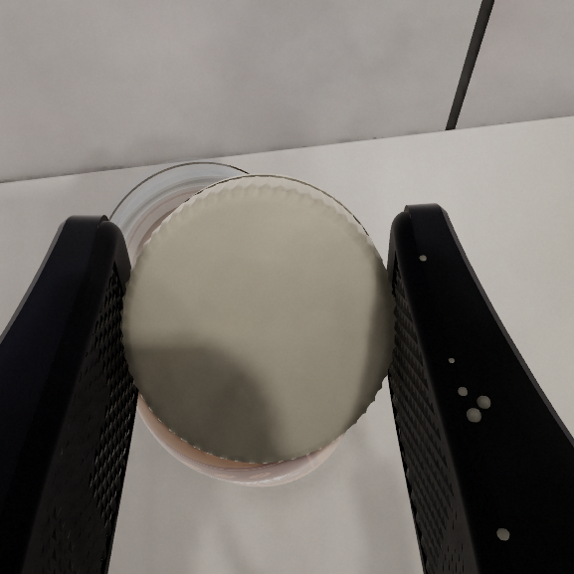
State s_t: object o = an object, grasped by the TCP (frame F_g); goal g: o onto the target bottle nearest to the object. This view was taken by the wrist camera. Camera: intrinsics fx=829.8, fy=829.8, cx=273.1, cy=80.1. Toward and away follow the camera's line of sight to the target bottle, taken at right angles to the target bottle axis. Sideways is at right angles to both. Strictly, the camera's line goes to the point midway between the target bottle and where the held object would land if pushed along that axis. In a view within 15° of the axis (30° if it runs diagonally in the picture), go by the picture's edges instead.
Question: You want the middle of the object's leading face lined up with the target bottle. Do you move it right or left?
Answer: left
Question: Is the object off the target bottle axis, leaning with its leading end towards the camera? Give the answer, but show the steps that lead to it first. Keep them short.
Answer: Leading end at [262, 295]
10 mm back along its center line: [259, 313]
If it were straight, that would be at [256, 275]
The difference has a component of 33.6 px towards the camera
At about 8.4 px/mm, that's 33.6 / 8.4 = 4.0 mm
Its tail end leans asin(4.0 / 10) = 24° that way, so its leading end points away from the camera
Answer: no
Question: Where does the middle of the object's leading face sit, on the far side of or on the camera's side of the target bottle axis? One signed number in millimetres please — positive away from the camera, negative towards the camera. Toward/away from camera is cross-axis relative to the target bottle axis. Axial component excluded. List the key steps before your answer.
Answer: Leading end at [262, 295], target bottle at [187, 237]
Gap along the axis ≈ 9.2 mm
Pushed straight on, it lands at [267, 310]
Its miss has a component of 100.5 px towards the camera
Scale that way ≈ 6.83 px/mm
Offset = 100.5 / 6.83 = 14.7 mm
Answer: -14.7
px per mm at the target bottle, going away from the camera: 6.5
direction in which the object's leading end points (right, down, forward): [0.02, 0.04, 1.00]
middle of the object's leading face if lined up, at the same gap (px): [176, 217]
